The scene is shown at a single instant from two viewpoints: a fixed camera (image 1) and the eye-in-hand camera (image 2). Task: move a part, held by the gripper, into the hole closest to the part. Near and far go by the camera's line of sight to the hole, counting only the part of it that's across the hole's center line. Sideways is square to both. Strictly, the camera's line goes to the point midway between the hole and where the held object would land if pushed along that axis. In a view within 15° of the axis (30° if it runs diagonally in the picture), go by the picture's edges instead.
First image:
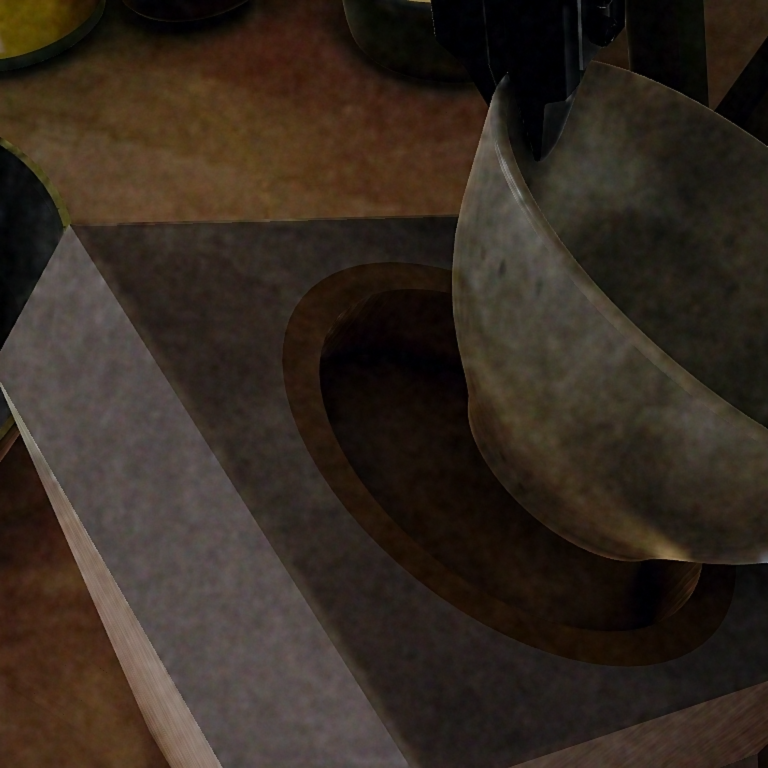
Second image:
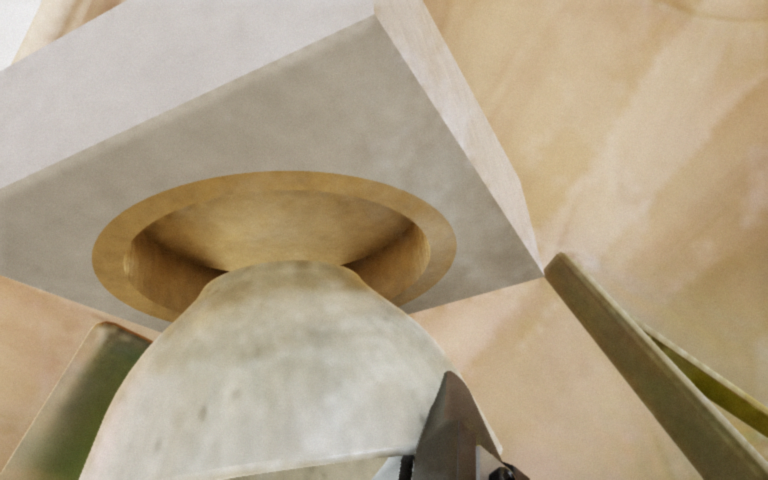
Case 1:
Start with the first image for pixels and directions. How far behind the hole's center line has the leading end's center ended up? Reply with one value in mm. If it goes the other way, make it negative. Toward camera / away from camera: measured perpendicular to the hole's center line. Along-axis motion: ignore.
6

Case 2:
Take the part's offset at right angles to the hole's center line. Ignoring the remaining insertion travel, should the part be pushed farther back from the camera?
No.

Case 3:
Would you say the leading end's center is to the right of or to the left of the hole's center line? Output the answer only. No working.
right

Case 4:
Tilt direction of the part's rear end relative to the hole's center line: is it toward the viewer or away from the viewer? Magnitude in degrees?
3 degrees away

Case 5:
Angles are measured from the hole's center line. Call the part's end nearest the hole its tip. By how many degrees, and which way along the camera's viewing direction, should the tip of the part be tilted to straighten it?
3° away from the camera

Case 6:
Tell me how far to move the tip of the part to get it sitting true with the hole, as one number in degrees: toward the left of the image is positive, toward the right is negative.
-2°

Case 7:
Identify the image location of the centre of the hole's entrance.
x=517, y=449

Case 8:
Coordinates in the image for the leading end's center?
x=571, y=463

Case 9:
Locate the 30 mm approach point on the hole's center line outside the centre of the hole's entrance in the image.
x=601, y=345

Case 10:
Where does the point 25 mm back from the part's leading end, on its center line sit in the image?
x=647, y=378

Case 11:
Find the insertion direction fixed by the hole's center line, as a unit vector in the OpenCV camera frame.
[-0.48, 0.67, 0.57]

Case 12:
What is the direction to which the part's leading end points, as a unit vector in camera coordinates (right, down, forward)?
[-0.53, 0.67, 0.52]

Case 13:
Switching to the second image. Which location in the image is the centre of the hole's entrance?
x=283, y=271

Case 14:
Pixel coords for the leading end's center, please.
x=283, y=292

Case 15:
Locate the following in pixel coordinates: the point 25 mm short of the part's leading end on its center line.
x=289, y=371

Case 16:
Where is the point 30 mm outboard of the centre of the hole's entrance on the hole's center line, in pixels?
x=287, y=370

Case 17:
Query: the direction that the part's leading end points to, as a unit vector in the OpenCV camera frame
[-0.14, -0.90, 0.41]

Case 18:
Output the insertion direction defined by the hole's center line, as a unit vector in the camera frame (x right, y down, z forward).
[-0.11, -0.88, 0.47]

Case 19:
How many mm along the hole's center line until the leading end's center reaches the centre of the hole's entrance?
2 mm

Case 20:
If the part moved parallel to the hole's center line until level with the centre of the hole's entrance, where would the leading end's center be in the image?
x=282, y=287

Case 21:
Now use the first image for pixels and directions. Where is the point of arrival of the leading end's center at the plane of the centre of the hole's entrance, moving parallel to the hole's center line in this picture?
x=566, y=469

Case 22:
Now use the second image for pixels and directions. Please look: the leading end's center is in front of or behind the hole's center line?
behind

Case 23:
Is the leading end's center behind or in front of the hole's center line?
behind
